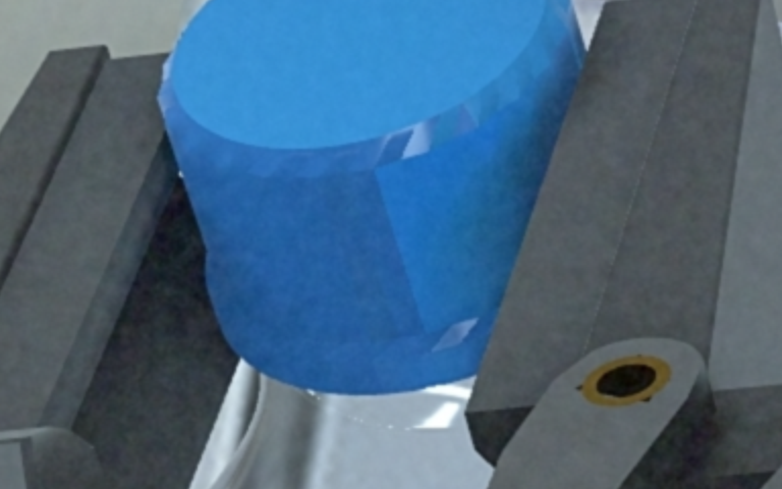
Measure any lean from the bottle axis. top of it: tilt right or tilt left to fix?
right
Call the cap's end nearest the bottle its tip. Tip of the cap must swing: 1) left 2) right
1
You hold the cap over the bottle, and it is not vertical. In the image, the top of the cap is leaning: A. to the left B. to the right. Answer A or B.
A
